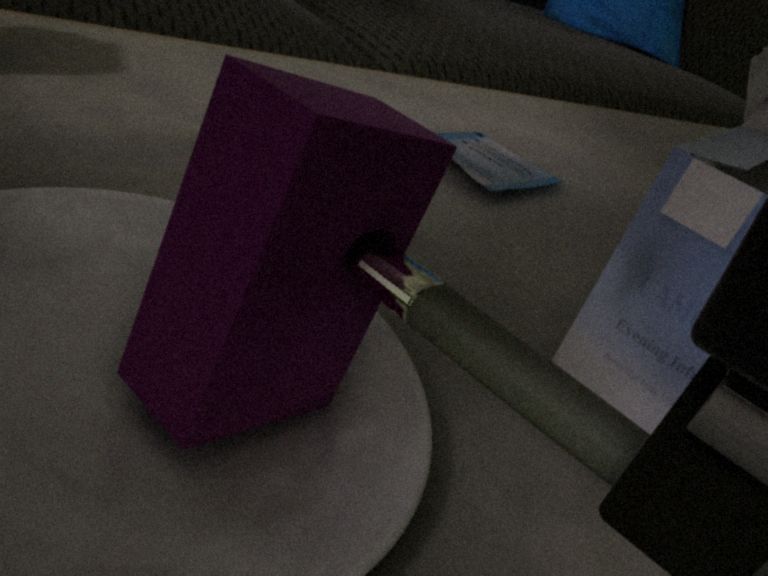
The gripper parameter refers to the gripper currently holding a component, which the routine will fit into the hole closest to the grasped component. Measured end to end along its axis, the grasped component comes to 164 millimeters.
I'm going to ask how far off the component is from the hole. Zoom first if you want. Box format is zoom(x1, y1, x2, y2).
zoom(310, 140, 630, 460)
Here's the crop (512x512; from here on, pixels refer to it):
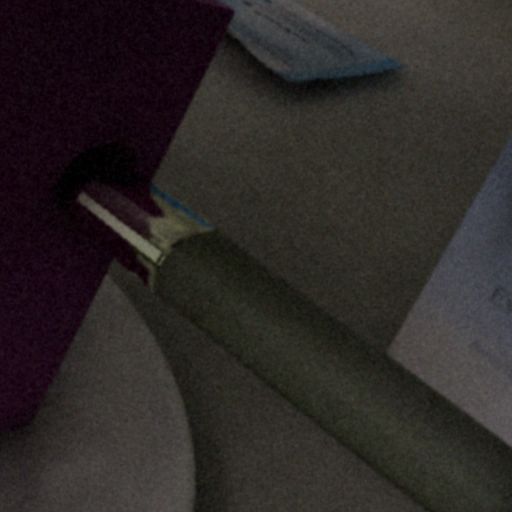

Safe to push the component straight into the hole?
Not yet. Shift the component 1 mm up in the image and 2 mm towards the camera. Then guide it straight in.

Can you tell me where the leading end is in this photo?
[103, 193]

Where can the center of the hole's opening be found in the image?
[97, 181]

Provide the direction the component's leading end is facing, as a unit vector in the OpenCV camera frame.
[-0.68, -0.56, 0.46]

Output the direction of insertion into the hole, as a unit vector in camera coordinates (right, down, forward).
[-0.70, -0.54, 0.47]

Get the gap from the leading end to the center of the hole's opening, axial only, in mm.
1 mm

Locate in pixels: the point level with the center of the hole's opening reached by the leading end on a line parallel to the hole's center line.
[98, 189]

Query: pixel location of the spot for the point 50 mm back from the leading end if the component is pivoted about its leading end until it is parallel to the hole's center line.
[402, 421]
